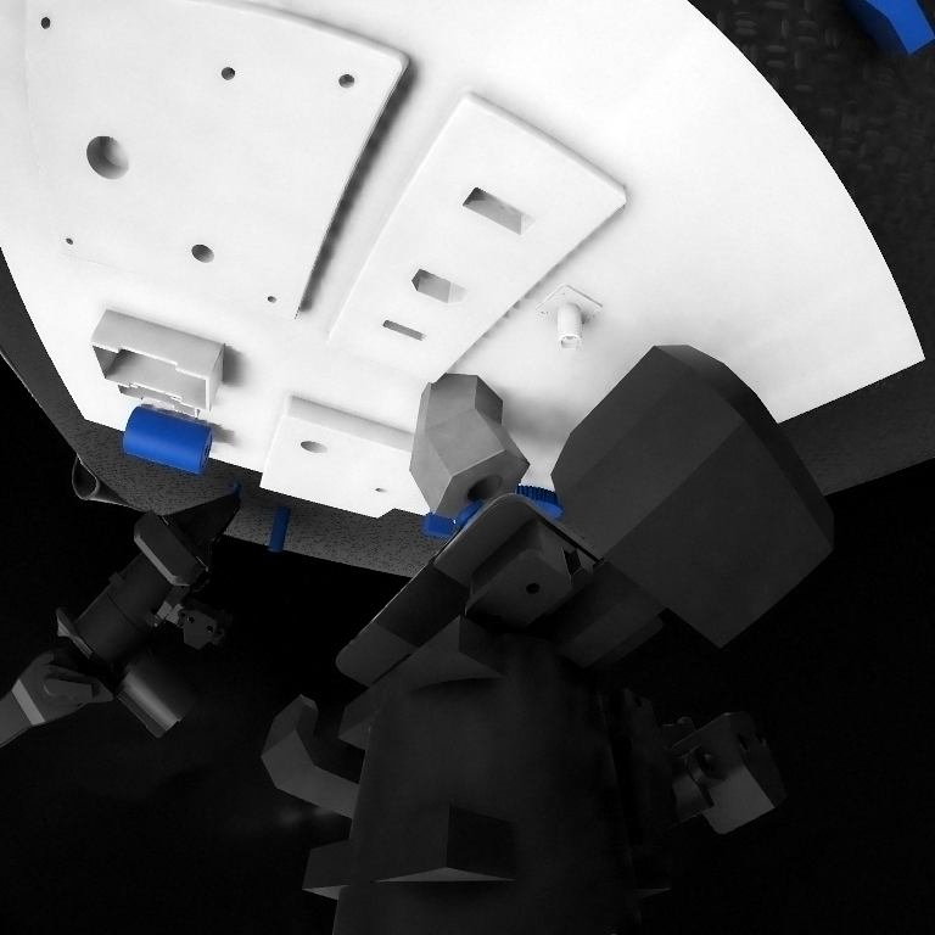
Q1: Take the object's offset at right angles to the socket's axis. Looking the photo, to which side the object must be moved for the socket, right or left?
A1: Right
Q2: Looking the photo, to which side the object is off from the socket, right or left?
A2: Left
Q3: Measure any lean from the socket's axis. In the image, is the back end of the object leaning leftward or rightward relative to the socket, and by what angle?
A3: Rightward, 8°
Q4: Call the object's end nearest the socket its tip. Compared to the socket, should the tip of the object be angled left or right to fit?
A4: Right.
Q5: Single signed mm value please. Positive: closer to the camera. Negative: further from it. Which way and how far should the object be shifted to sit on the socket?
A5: -4.5
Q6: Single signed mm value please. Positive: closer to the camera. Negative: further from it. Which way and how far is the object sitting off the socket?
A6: 4.5
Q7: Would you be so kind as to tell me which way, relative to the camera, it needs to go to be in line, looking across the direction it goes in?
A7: Away from the camera
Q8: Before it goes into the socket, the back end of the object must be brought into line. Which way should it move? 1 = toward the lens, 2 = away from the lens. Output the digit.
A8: 1
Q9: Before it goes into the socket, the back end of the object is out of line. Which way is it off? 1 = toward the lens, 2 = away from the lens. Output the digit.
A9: 2
